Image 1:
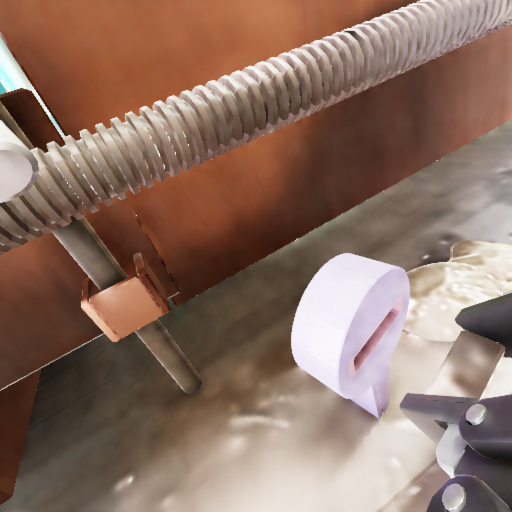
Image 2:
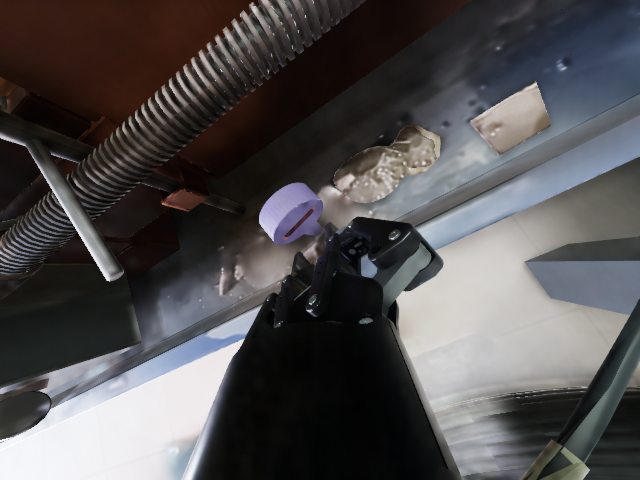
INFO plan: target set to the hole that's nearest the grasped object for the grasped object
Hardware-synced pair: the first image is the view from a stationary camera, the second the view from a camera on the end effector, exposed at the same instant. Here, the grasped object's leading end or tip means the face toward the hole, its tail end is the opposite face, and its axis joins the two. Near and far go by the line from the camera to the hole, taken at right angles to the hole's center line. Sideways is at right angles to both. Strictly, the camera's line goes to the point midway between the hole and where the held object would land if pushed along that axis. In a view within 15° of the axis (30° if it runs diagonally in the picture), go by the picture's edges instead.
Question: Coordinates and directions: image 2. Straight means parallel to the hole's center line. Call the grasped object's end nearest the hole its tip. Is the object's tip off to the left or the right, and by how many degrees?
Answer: The right, 2°
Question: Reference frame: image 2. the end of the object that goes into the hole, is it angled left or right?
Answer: right
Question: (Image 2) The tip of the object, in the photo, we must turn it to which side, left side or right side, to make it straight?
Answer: left
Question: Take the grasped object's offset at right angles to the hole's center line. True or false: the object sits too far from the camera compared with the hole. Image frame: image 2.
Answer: True
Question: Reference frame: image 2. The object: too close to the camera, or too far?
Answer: Too far
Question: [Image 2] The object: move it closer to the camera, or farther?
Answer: Closer
